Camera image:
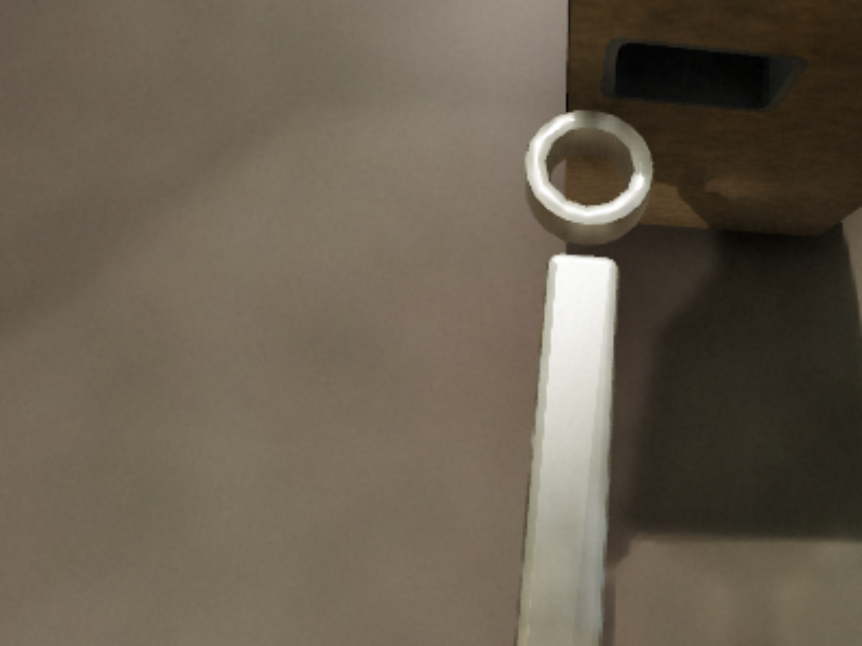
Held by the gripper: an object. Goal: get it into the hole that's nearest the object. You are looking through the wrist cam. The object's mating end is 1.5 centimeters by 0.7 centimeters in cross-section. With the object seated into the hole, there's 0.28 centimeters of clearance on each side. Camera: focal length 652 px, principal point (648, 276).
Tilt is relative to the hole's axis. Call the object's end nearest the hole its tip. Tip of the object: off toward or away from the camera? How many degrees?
Away, 6.5°

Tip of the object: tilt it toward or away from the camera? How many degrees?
Toward, 6.5°

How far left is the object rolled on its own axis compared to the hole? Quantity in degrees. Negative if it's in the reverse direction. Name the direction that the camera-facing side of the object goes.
-0.5

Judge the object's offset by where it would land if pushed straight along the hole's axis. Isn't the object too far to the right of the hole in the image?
No

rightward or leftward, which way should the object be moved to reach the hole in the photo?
rightward

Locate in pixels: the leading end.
(592, 122)

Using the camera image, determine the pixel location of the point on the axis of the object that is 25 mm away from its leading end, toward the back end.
(578, 323)

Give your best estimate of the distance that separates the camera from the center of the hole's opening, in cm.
8.2 cm

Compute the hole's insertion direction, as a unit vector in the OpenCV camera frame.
[0.04, -0.98, 0.21]

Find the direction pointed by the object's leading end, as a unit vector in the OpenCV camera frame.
[0.03, -0.95, 0.32]

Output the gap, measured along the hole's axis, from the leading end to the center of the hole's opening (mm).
5.6

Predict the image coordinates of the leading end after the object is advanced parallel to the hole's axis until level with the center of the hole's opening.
(594, 80)

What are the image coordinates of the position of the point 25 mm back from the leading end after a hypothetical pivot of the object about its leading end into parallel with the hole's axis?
(580, 328)
